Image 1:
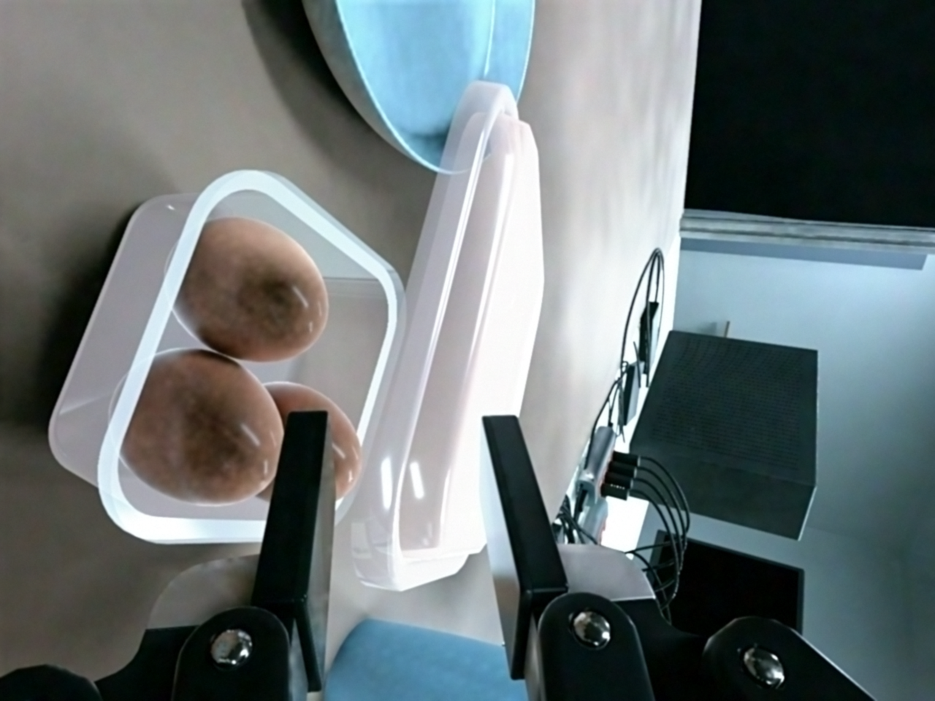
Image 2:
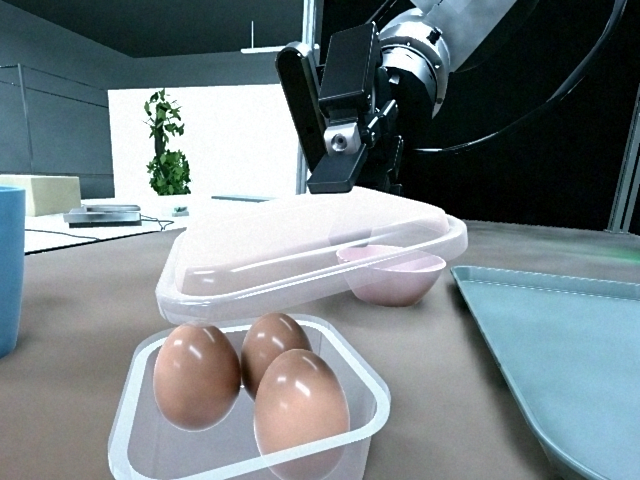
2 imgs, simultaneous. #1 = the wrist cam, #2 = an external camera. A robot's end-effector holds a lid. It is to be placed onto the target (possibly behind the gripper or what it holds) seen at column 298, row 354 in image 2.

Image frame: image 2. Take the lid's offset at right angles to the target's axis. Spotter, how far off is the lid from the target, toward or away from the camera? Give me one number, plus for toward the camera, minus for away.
-5.6 mm
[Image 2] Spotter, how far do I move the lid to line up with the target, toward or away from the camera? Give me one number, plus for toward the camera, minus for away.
+5.6 mm
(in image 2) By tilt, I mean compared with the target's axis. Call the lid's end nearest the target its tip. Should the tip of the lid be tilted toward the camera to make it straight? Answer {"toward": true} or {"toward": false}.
{"toward": true}
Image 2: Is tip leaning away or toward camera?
away
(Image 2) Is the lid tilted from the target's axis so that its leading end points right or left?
right
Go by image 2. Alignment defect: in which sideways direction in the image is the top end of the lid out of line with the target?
Left
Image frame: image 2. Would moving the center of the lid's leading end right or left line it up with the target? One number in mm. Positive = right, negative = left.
0.4
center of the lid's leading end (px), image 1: [460, 361]
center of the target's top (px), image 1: [314, 315]
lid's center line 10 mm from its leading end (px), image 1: [500, 368]
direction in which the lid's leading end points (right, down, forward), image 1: [-0.97, -0.17, 0.20]
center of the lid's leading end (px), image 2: [302, 241]
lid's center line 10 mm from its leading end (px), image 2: [298, 218]
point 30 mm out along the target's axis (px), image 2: [301, 288]
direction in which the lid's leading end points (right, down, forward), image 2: [0.14, 0.94, 0.31]
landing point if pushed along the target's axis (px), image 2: [298, 348]
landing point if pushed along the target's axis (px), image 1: [305, 332]
